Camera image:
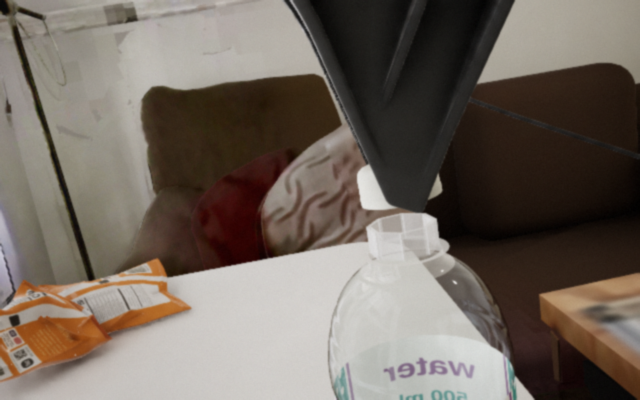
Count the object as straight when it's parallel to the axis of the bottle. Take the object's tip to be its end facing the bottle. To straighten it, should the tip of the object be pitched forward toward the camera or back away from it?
The tip should be pitched back away from the camera.
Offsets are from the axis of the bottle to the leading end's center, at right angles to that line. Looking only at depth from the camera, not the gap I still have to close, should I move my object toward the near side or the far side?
Toward the near side.
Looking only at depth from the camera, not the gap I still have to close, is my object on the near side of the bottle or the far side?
It's on the far side.
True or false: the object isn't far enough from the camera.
False
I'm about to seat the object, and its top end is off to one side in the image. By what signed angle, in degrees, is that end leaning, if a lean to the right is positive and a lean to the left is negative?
-4°
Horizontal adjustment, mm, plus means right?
-1 mm
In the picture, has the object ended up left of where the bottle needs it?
No
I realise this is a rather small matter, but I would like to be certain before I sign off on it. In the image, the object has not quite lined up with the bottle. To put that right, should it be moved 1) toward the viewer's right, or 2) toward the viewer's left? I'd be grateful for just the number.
2
